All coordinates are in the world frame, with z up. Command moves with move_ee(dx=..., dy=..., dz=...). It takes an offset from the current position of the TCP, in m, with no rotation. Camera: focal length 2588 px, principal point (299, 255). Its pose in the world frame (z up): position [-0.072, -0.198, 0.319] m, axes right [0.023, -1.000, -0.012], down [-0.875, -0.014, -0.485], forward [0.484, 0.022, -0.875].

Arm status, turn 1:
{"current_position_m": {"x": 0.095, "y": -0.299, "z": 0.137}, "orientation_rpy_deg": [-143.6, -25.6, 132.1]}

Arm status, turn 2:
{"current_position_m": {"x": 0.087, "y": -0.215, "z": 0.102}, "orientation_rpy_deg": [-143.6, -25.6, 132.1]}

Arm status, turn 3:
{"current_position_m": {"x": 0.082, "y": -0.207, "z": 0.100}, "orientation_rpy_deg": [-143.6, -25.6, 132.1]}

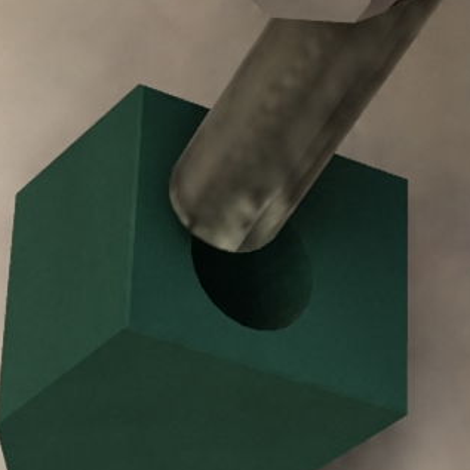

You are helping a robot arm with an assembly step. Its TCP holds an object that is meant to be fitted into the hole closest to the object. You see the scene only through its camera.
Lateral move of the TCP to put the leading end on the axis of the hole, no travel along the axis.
move_ee(dx=-0.005, dy=-0.005, dz=-0.003)
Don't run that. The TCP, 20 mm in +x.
move_ee(dx=0.020, dy=0.000, dz=0.000)
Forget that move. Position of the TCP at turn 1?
{"x": 0.095, "y": -0.299, "z": 0.137}
